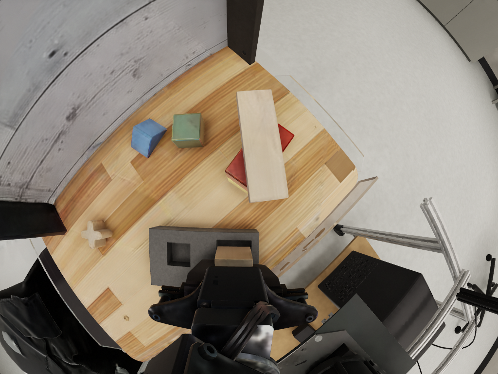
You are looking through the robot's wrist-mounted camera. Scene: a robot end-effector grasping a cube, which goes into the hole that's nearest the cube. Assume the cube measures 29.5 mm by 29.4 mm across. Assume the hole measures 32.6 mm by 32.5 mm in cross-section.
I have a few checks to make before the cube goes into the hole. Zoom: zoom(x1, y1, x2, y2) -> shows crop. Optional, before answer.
zoom(190, 210, 290, 310)
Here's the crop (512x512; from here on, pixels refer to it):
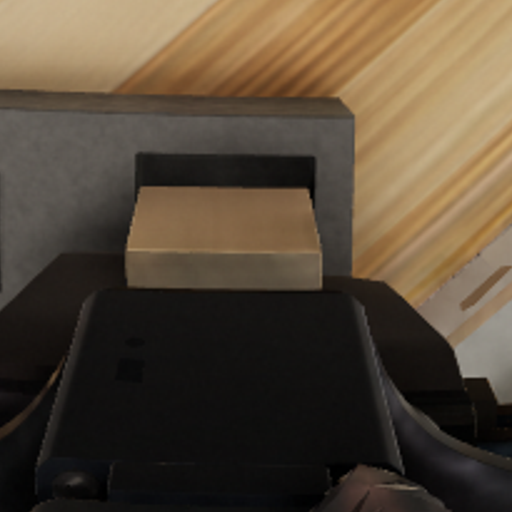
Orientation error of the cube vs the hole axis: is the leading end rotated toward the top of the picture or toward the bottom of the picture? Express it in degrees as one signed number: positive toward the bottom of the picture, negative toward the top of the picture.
-8
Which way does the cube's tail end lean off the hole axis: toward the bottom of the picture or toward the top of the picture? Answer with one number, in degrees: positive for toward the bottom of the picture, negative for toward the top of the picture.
8
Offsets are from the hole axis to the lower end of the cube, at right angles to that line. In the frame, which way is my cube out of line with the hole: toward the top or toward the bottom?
bottom
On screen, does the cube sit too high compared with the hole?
No
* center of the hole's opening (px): [224, 241]
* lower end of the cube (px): [223, 262]
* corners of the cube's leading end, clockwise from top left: [140, 184], [308, 186], [304, 335], [142, 333]
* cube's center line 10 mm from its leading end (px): [223, 285]
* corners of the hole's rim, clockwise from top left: [135, 152], [316, 155], [312, 326], [135, 323]
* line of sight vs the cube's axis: 23 deg
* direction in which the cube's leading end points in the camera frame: [-0.07, -0.06, 1.00]
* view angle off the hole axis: 14 deg
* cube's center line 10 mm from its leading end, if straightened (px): [223, 277]
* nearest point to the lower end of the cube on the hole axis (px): [224, 246]
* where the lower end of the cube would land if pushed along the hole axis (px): [223, 258]
